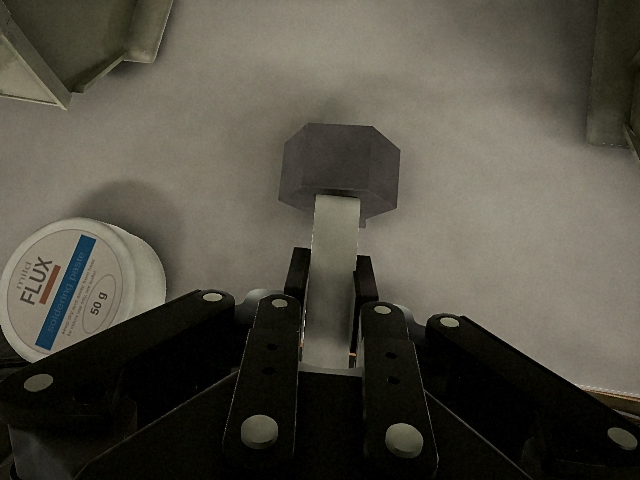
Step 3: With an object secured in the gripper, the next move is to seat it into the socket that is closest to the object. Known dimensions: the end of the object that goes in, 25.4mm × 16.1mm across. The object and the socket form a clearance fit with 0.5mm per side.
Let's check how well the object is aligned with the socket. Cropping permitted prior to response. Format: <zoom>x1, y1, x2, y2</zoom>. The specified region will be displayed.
<zoom>150, 100, 480, 430</zoom>
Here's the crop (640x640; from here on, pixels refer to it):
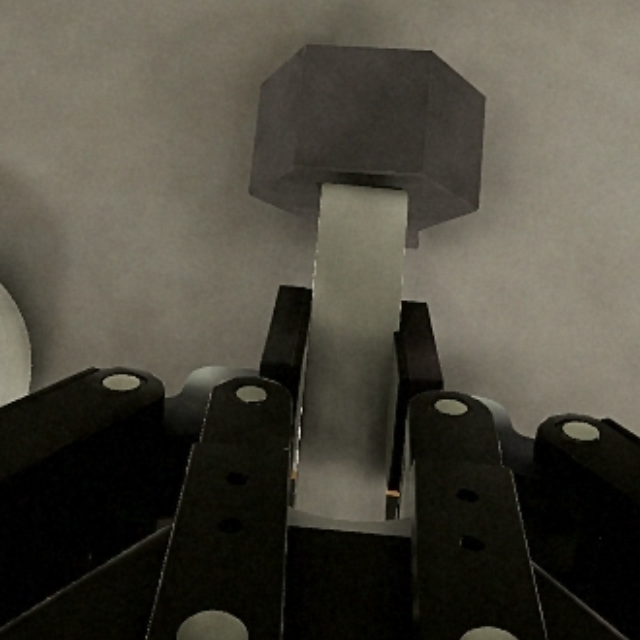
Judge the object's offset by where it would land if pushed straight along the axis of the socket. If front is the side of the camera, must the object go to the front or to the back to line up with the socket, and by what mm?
To the back, 13 mm.
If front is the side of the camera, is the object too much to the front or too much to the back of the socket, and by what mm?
Too much to the front, 13 mm.
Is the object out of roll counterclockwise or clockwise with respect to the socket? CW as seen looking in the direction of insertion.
Clockwise
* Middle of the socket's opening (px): (362, 203)
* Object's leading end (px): (362, 197)
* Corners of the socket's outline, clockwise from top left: (315, 181), (402, 187), (402, 222), (326, 216)
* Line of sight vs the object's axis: 75°
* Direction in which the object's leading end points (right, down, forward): [0.09, -0.98, 0.18]
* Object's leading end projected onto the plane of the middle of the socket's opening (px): (363, 185)
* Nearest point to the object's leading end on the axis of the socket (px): (361, 215)
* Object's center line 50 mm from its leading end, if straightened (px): (338, 458)
